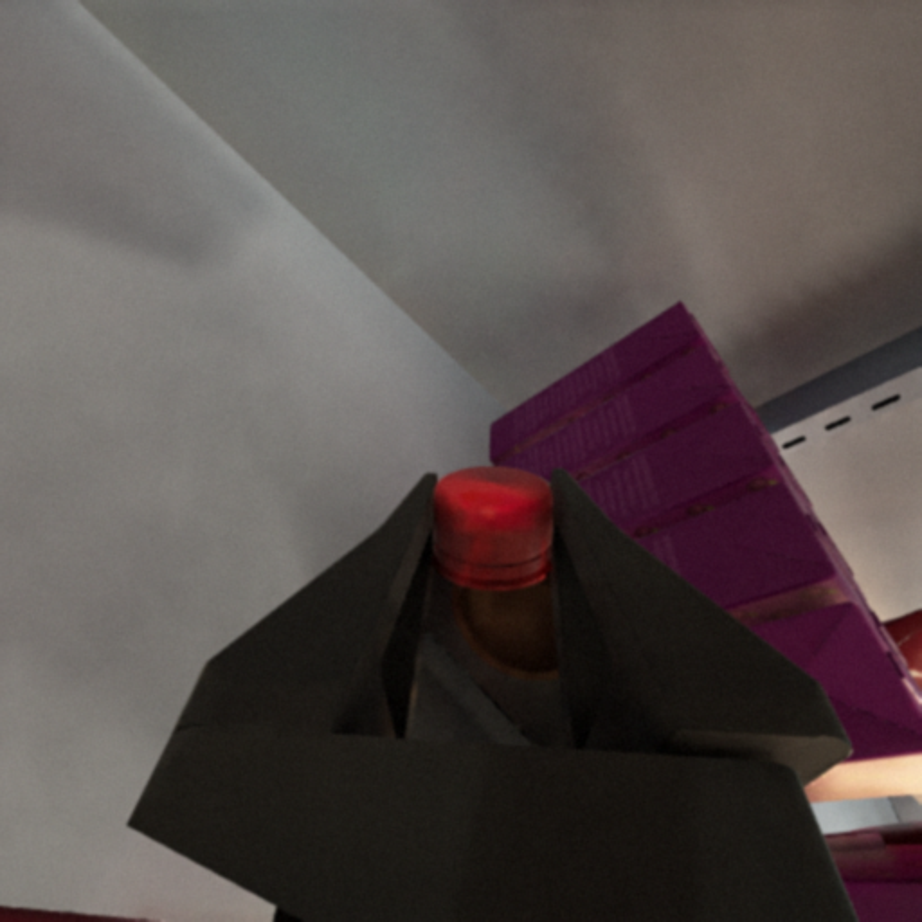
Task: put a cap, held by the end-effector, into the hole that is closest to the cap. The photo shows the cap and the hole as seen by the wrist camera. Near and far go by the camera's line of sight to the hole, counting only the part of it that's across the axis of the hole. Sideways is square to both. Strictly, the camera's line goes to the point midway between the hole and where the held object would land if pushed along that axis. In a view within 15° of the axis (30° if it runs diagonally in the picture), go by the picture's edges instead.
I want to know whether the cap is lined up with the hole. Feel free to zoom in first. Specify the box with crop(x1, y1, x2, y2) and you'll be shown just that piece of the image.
crop(330, 370, 760, 800)
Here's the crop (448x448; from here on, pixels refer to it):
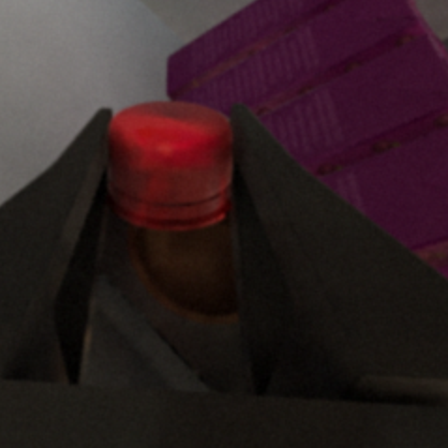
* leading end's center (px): [169, 195]
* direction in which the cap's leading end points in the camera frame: [0.00, 0.95, 0.32]
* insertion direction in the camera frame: [-0.19, 0.70, 0.69]
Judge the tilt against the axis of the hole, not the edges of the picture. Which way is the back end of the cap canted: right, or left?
It's canted left.
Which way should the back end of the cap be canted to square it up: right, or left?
It should be canted right.
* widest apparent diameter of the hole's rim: 146 px
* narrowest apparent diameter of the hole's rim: 118 px
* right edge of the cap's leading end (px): [234, 206]
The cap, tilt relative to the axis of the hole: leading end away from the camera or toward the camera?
toward
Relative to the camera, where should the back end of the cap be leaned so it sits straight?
Toward the camera
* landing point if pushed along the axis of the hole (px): [154, 230]
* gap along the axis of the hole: 1.72 cm
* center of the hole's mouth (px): [203, 244]
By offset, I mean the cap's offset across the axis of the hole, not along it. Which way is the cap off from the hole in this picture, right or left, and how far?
Left, 13.7 mm
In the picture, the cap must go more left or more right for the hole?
More right
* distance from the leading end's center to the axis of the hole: 1.41 cm
